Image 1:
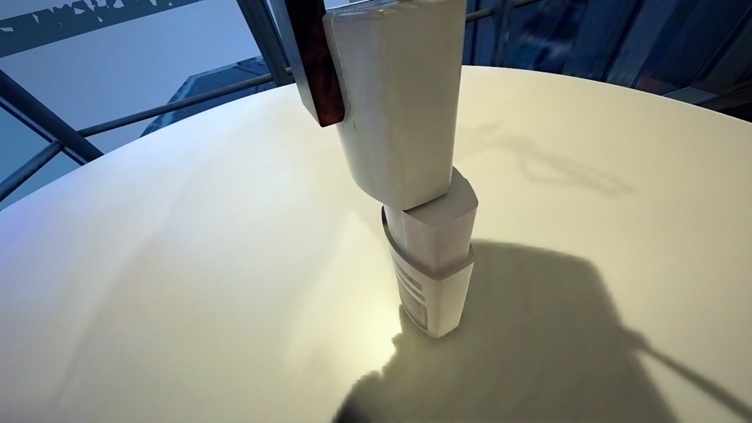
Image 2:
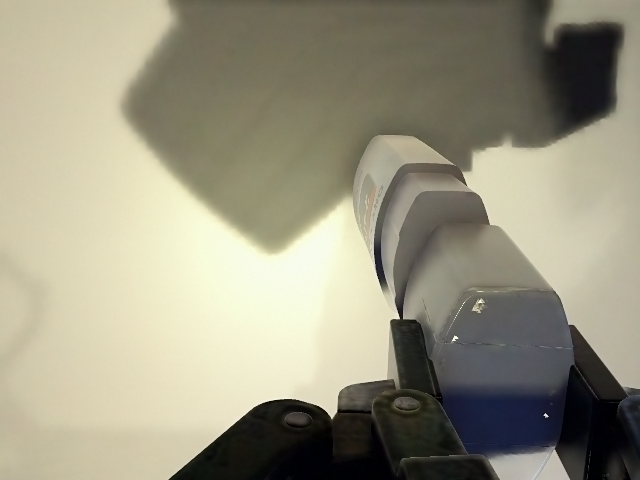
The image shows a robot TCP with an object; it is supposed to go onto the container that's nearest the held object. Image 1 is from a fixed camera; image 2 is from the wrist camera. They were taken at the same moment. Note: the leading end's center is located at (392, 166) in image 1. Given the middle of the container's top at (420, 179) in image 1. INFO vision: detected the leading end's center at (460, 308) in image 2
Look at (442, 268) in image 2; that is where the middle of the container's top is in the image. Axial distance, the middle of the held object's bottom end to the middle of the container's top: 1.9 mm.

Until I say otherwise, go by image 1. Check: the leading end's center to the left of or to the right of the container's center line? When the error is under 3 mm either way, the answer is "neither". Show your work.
Leading end at (392, 166), container at (420, 179)
Gap along the axis ≈ 1.9 mm
Pushed straight on, it lands at (392, 170)
Its miss has a component of 26.3 px to the left
Scale that way ≈ 2.91 px/mm
Offset = 26.3 / 2.91 = 9.0 mm
Answer: Left

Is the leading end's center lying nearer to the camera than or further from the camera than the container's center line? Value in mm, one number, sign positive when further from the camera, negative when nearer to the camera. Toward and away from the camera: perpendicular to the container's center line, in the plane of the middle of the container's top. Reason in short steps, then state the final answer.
Image 1: leading end at (392, 166), container at (420, 179)
Image 2: leading end at (460, 308), container at (442, 268)
Let g be the gap along the axis, d the offset away from image 1's camera, and s the offset to the right in image 1
s ≈ -9.0 mm
In image 1 it looks 5.4 mm out along the axis: 0.76 g + 0.65 d + 0.05 s = 5.4
In image 2 it looks -1.9 mm across the axis (right is positive): -0.89 d - 0.45 s = -1.9
Solving: g = 2.0 mm, d = 6.7 mm
Answer: 6.7

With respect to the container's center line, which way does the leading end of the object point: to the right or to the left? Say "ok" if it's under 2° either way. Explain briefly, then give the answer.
Leading end at (392, 166)
30 mm back along its center line: (380, 71)
If it were straight, that would be at (378, 74)
The difference has a component of 2.3 px to the right
At about 3.76 px/mm, that's 2.3 / 3.76 = 0.6 mm
Its tail end leans asin(0.6 / 30) = 1° that way, so its leading end points to the left
Answer: ok

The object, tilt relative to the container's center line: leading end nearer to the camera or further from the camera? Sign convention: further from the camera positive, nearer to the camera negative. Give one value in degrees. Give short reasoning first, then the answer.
Leading end at (392, 166)
30 mm back along its center line: (380, 71)
If it were straight, that would be at (378, 74)
The difference has a component of 2.8 px further from the camera
At about 1.3 px/mm, that's 2.8 / 1.3 = 2.2 mm
Its tail end leans asin(2.2 / 30) = 4° that way, so its leading end points nearer to the camera
Answer: -4
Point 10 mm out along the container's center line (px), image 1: (419, 154)
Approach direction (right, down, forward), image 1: [0.17, 0.67, 0.72]
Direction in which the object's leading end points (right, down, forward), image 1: [0.15, 0.72, 0.68]
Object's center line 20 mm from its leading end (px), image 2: (475, 342)
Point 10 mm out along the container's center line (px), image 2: (451, 280)
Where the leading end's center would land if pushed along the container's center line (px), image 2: (459, 305)

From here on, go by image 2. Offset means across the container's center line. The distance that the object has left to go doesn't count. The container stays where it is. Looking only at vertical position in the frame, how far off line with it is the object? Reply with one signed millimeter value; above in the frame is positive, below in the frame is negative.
-10.2 mm

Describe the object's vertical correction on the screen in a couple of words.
Move it up
